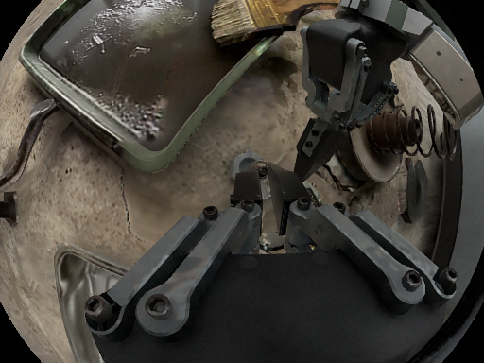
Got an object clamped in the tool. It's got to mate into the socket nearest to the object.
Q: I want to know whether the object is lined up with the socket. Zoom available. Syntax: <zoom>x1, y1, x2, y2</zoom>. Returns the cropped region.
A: <zoom>200, 130, 300, 230</zoom>
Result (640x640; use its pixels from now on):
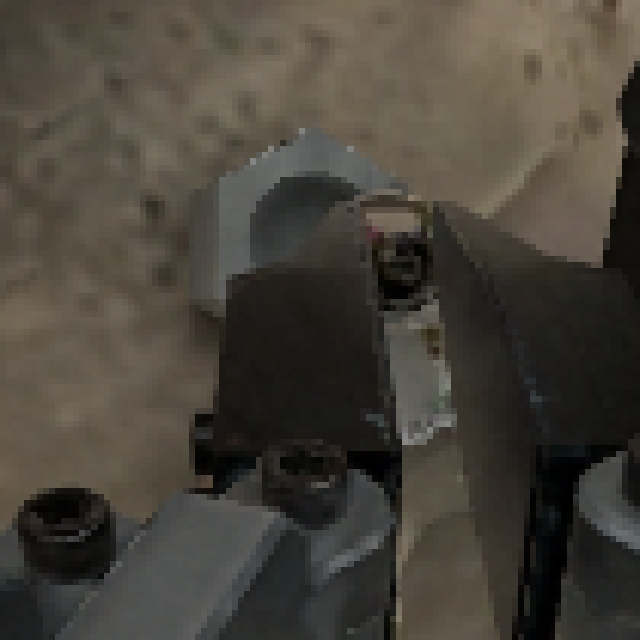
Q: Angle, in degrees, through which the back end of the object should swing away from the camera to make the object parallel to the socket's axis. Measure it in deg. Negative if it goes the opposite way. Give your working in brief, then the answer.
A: Leading end at (384, 249)
10 mm back along its center line: (398, 276)
If it were straight, that would be at (414, 245)
The difference has a component of 18.4 px towards the camera
At about 8.62 px/mm, that's 18.4 / 8.62 = 2.1 mm
Its back end leans asin(2.1 / 10) = 12° that way, so its leading end points away from the camera
=> 12
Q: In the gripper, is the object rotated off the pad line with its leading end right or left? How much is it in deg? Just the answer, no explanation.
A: Left, 5 degrees
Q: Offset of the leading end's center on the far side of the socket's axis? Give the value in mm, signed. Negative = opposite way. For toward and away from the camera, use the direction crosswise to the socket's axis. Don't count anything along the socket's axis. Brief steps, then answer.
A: Leading end at (384, 249), socket at (315, 241)
Gap along the axis ≈ 22.6 mm
Pushed straight in, it lands at (328, 257)
Its miss has a component of 10.0 px away from the camera
Scale that way ≈ 7.14 px/mm
Offset = 10.0 / 7.14 = 1.4 mm
=> 1.4
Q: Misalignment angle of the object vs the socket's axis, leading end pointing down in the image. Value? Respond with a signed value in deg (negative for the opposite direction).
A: -17
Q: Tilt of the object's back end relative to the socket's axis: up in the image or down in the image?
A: Down
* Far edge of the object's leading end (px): (445, 244)
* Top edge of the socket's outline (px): (304, 172)
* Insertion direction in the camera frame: [-0.24, -0.02, 0.97]
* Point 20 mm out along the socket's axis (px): (362, 233)
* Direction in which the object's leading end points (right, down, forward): [-0.06, -0.35, 0.94]
